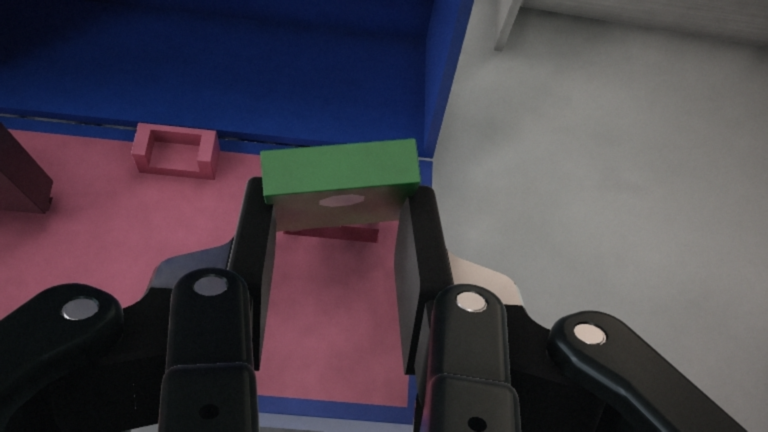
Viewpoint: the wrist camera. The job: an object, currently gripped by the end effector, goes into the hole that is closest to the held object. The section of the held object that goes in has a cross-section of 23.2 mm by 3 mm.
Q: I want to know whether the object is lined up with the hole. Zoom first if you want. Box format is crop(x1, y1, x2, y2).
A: crop(190, 0, 500, 310)
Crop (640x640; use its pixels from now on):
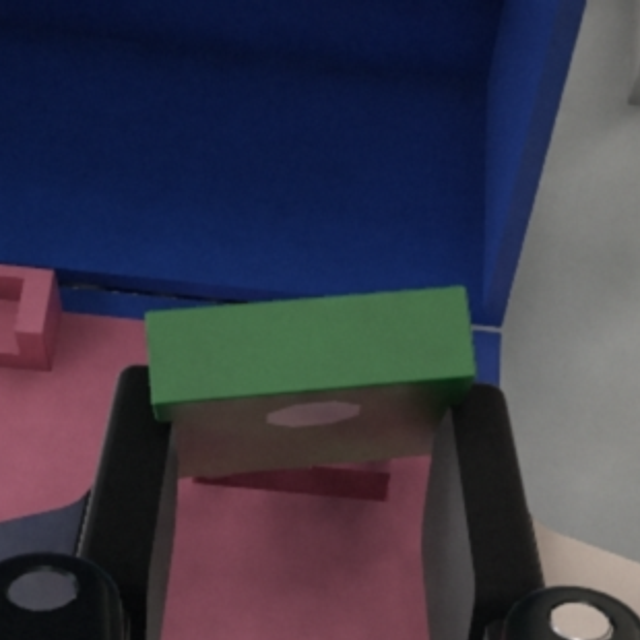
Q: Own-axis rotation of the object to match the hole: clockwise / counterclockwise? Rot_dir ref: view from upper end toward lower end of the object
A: Clockwise
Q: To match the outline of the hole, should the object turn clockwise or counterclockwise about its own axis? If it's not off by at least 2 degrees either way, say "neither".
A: Clockwise
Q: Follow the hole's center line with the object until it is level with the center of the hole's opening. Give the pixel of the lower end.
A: (297, 466)
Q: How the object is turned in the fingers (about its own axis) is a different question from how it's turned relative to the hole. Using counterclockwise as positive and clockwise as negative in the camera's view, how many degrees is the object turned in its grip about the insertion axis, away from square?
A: +9°
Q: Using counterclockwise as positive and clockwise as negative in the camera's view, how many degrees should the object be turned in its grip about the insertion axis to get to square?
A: -9°
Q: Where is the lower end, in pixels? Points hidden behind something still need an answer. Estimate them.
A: (297, 465)
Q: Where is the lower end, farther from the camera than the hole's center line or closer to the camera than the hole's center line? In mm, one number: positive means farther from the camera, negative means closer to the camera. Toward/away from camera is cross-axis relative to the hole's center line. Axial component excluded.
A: 1.6
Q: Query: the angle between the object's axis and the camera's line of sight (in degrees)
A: 12
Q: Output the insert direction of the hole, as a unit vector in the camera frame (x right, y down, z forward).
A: [-0.10, 0.42, 0.90]
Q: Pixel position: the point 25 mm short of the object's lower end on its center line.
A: (302, 418)
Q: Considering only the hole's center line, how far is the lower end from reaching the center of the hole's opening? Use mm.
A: 0.5 mm
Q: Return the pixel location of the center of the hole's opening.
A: (292, 478)
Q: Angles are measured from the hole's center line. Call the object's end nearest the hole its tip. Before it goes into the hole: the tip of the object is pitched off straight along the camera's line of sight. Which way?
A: Away from the lens
